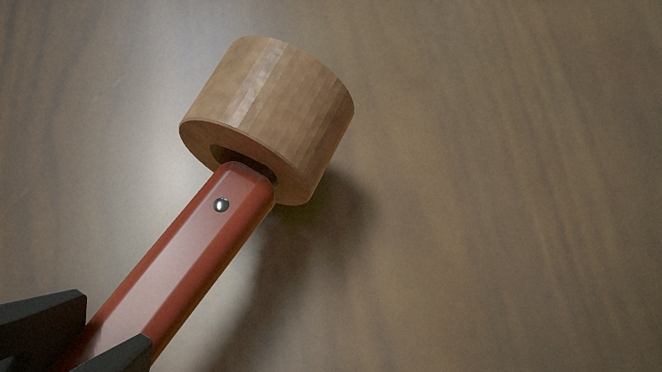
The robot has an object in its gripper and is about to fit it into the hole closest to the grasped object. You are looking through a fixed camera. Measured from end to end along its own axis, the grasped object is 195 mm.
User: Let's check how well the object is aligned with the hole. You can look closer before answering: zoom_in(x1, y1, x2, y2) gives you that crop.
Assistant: zoom_in(40, 52, 360, 372)
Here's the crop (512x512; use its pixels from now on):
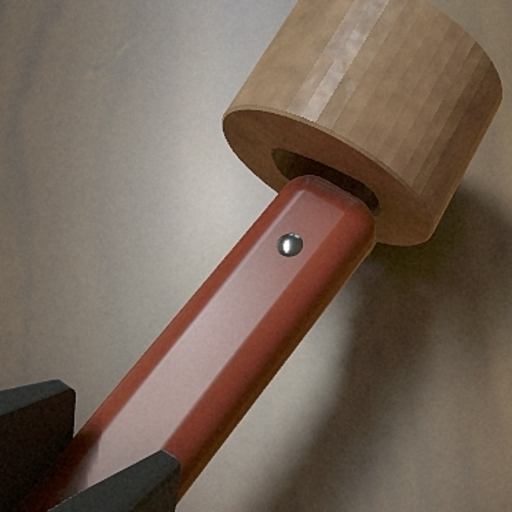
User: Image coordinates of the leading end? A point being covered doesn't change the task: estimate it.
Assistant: (344, 197)
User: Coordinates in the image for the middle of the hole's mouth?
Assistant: (325, 182)
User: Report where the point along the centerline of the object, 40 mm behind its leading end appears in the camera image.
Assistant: (189, 392)
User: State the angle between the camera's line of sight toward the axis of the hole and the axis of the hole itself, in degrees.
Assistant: 70°
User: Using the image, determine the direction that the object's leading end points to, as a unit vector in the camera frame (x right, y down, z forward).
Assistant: [0.53, -0.74, 0.42]
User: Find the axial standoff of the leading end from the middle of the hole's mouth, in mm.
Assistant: 1.3 mm
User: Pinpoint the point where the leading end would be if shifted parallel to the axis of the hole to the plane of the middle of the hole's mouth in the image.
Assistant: (348, 190)
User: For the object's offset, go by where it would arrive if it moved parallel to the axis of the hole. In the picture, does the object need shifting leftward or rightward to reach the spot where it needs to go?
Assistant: It needs shifting leftward.
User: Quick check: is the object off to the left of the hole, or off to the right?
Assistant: It's off to the right.
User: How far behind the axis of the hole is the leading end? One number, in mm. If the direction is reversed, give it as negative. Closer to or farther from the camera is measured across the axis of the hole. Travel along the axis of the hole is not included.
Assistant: -1.8
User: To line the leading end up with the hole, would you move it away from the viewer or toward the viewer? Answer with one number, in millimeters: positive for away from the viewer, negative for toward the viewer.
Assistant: 1.8
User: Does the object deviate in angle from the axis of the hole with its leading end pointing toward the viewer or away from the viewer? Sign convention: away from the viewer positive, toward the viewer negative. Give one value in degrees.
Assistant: 2
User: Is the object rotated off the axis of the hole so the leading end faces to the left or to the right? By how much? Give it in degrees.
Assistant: right, 8°
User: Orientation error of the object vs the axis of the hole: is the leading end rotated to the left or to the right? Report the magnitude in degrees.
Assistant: right, 8°
